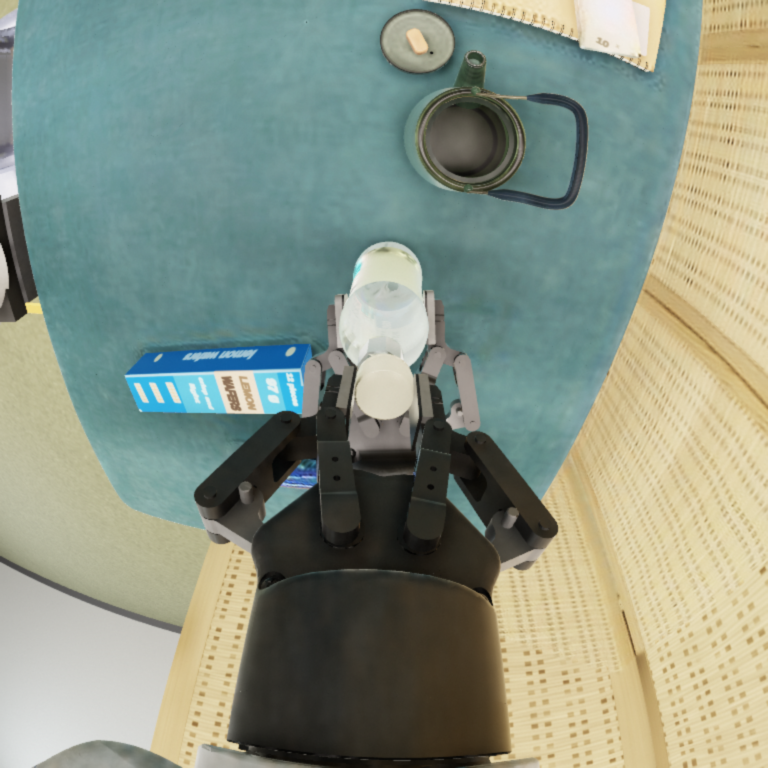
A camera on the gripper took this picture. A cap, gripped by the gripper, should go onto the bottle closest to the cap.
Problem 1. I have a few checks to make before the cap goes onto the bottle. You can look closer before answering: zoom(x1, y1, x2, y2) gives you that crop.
zoom(340, 320, 450, 430)
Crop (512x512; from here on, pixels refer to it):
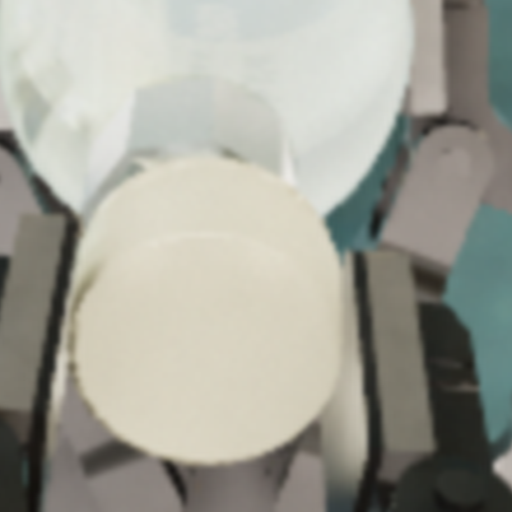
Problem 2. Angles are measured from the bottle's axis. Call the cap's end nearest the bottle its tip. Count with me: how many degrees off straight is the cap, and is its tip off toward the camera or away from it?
4 degrees, away from the camera.
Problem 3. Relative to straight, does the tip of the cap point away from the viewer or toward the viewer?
away
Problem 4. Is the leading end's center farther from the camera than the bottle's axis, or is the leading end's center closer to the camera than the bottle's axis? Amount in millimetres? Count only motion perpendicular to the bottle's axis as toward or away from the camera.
3 mm farther
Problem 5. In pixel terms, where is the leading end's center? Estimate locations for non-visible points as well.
(207, 270)
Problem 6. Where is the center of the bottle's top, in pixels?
(188, 231)
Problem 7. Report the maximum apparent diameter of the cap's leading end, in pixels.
256
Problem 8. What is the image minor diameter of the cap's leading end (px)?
221
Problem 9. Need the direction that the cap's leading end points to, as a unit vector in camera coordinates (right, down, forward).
[0.02, -0.51, 0.86]
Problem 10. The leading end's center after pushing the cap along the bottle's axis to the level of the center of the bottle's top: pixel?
(207, 258)
